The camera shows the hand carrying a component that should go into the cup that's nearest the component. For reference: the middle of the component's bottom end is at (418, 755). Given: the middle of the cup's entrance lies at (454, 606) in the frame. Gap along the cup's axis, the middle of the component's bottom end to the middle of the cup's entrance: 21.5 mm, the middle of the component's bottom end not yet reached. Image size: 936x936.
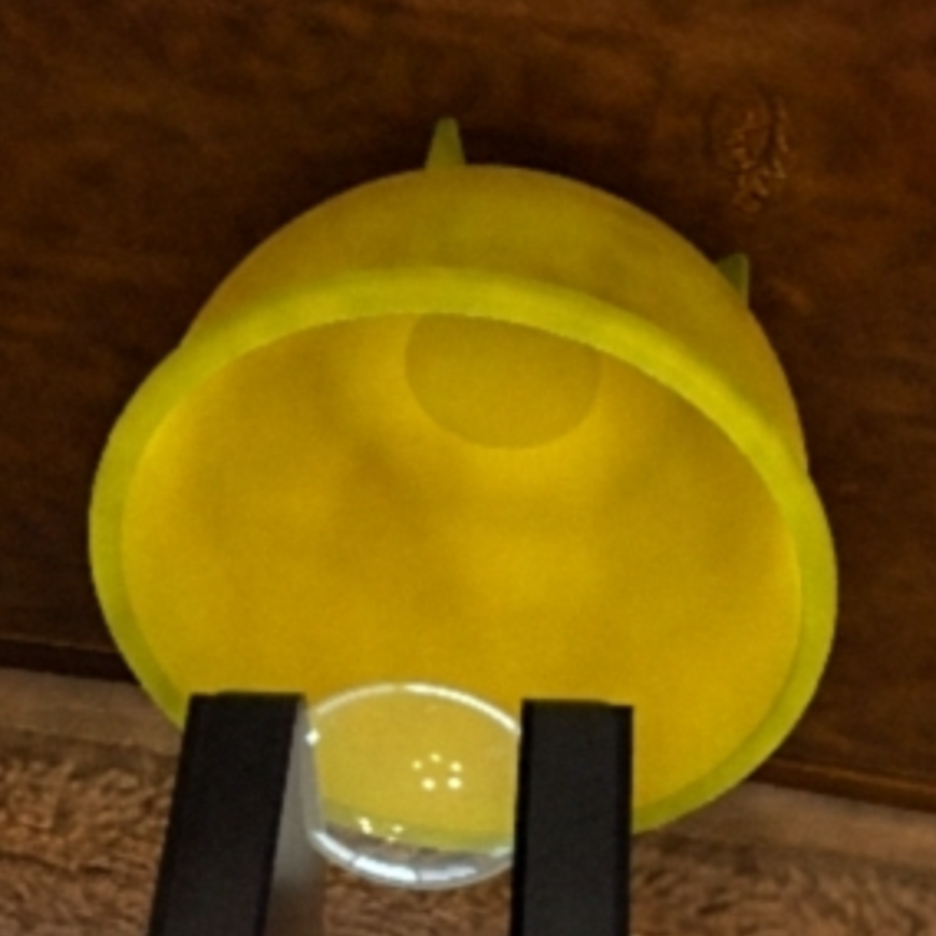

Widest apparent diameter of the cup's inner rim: 690 px
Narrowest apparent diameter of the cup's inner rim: 511 px
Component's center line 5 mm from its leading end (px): (413, 809)
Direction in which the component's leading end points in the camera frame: [0.06, -0.77, 0.64]
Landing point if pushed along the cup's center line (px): (458, 560)
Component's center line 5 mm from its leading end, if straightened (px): (408, 806)
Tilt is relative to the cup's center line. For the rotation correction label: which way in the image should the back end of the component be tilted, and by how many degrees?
Left, 4.4°
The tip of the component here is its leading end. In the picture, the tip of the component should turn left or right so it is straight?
right
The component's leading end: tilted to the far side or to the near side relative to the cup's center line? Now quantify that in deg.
Near side, 3.1°
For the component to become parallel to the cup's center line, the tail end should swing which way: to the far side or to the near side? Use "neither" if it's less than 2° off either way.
Near side
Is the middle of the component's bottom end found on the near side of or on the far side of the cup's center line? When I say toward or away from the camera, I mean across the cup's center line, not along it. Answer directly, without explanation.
Near side
